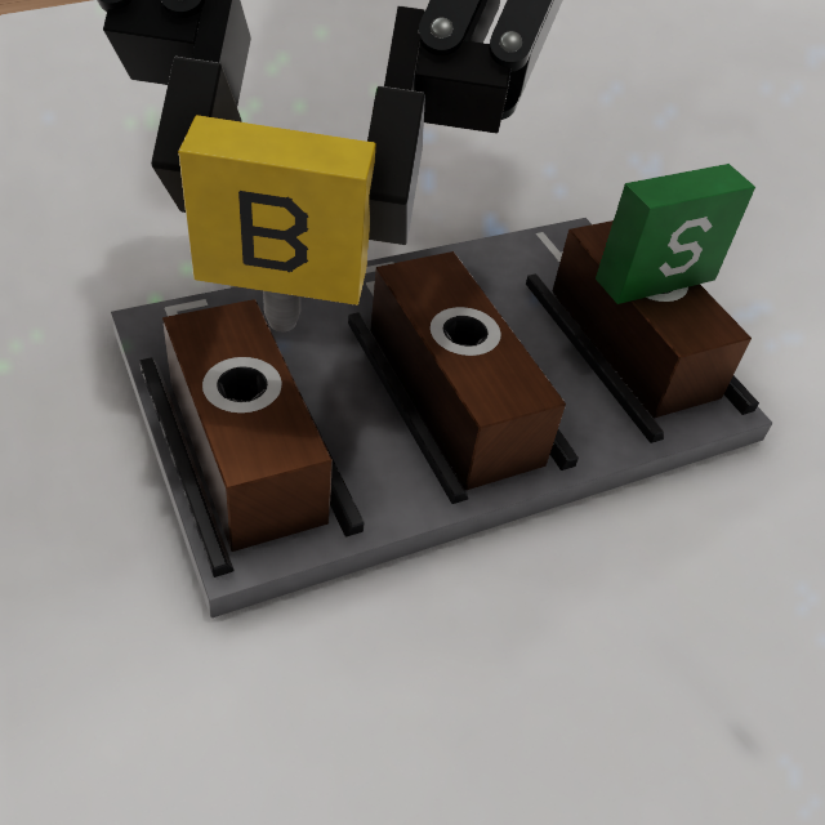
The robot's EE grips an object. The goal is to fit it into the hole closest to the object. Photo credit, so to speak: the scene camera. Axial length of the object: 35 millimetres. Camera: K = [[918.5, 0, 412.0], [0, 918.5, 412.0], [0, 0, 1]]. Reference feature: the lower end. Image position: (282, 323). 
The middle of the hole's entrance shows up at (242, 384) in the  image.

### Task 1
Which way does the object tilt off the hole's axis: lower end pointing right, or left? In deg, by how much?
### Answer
Right, 1°
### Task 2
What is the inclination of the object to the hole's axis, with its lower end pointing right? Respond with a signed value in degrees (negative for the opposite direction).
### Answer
1
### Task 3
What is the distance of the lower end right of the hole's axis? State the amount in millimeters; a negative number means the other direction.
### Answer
7
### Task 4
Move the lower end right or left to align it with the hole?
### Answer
Left
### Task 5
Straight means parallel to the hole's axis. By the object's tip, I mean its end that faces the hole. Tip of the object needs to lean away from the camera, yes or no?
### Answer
No
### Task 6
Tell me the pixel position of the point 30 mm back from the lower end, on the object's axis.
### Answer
(279, 175)
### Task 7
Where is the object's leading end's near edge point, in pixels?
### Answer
(283, 334)
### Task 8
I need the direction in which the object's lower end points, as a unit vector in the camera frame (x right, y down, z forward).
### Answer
[-0.10, 0.63, 0.77]
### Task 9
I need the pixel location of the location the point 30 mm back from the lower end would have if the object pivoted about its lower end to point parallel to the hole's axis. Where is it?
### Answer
(281, 168)
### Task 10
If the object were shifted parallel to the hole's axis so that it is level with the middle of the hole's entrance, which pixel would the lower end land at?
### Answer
(283, 386)
